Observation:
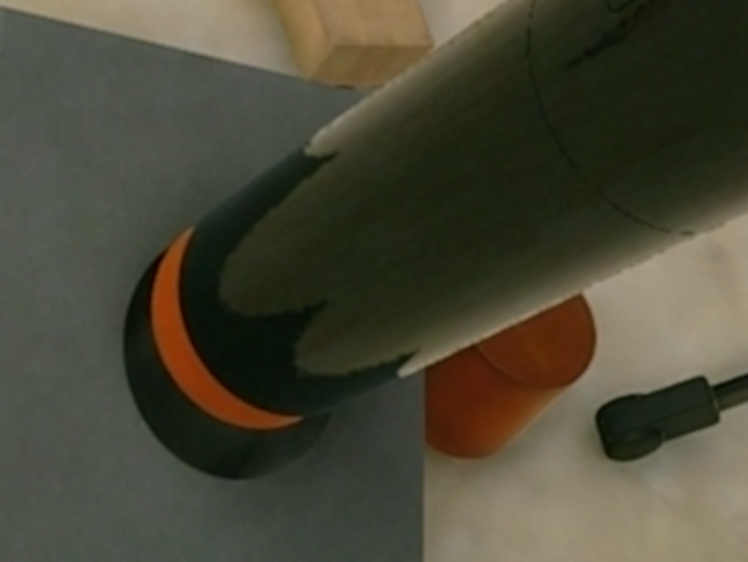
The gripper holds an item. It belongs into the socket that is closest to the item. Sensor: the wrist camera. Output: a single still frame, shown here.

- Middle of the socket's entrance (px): (237, 351)
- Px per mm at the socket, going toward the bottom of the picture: 6.8
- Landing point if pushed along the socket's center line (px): (204, 338)
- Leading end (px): (249, 321)
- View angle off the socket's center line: 34°
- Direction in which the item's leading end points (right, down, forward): [-0.64, 0.41, 0.65]
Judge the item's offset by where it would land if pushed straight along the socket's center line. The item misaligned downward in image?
No
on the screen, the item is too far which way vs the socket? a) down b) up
b
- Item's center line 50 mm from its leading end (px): (447, 204)
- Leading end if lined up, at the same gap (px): (282, 335)
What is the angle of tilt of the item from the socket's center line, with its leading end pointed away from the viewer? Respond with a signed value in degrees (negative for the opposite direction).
+1
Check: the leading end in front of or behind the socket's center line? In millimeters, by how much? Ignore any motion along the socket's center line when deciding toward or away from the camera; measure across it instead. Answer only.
In front, 4.6 mm
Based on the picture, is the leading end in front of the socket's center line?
Yes
